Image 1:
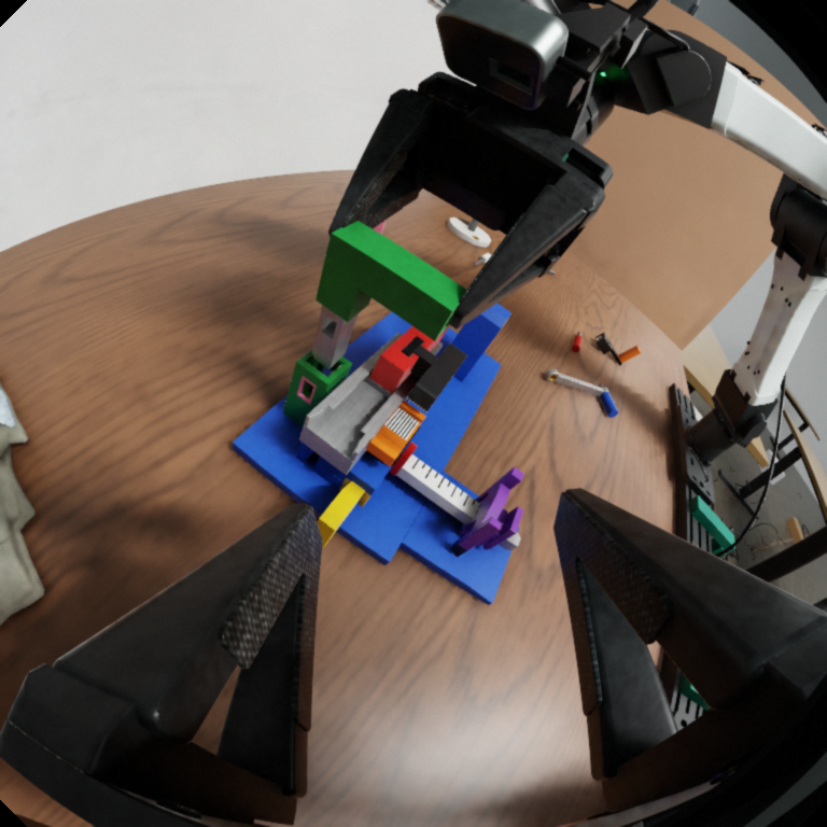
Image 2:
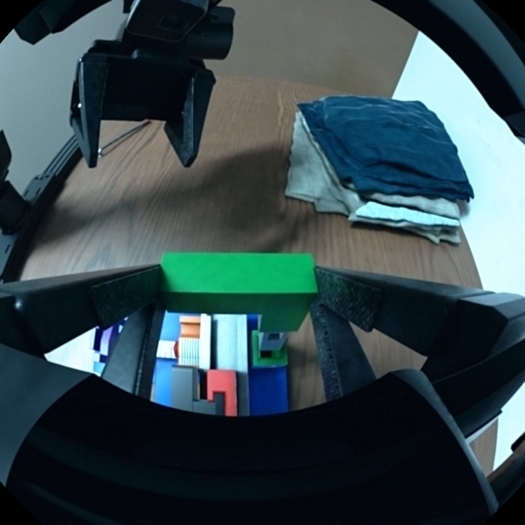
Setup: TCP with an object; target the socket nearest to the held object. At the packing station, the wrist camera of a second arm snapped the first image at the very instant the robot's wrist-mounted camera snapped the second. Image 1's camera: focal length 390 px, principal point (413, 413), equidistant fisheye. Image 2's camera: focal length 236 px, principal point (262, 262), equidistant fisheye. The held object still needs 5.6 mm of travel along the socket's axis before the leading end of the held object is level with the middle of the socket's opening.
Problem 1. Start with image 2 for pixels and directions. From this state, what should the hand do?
Tilt the object's back end 10 degrees down in the image, pivoting on its leading end. Move the object 1.7 mm right and 2.6 mm down in the image. Then guide it straight in.
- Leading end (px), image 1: (327, 359)
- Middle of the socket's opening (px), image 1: (325, 362)
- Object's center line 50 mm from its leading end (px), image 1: (344, 296)
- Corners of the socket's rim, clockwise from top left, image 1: (306, 360), (322, 348), (343, 363), (327, 376)
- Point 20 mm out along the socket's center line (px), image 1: (334, 337)
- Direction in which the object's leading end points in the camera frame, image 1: [-0.33, 0.49, 0.80]
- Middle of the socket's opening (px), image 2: (269, 347)
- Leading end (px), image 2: (268, 342)
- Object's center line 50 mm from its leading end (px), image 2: (278, 312)
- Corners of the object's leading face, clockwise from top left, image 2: (259, 335), (276, 334), (277, 350), (260, 351)
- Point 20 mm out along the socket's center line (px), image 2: (273, 343)
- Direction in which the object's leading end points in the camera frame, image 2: [-0.08, 0.60, 0.79]
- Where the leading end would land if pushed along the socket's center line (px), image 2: (267, 344)
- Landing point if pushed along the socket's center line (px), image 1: (324, 365)
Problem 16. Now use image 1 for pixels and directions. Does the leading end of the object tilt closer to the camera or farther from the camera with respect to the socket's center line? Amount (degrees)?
Farther, 9 degrees
